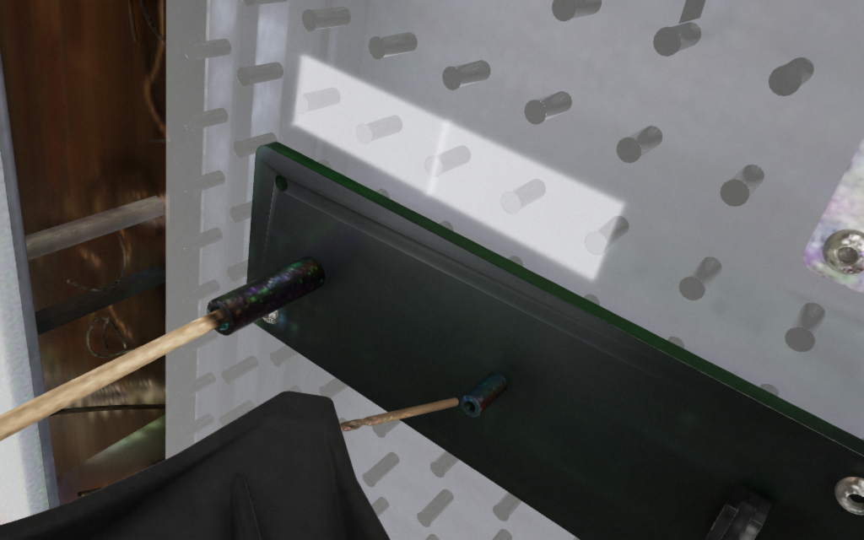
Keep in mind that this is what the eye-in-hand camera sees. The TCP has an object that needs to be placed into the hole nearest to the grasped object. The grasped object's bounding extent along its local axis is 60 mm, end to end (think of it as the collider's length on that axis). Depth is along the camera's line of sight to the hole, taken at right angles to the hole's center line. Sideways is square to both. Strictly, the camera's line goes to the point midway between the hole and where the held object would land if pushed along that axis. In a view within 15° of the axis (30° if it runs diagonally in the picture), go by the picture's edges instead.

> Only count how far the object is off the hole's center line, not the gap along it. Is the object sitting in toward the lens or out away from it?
out

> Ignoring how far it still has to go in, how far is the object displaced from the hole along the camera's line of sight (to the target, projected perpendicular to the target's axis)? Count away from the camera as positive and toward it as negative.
+0.9 mm
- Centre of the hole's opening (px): [469, 406]
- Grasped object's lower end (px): [456, 401]
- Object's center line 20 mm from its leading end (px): [399, 414]
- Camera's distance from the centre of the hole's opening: 20.2 cm
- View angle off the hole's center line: 45.3 degrees
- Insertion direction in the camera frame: [0.57, -0.34, 0.75]
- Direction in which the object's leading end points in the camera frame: [0.72, -0.04, 0.69]
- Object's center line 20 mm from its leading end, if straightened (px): [411, 439]
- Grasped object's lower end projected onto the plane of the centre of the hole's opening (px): [459, 398]
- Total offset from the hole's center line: 0.35 cm
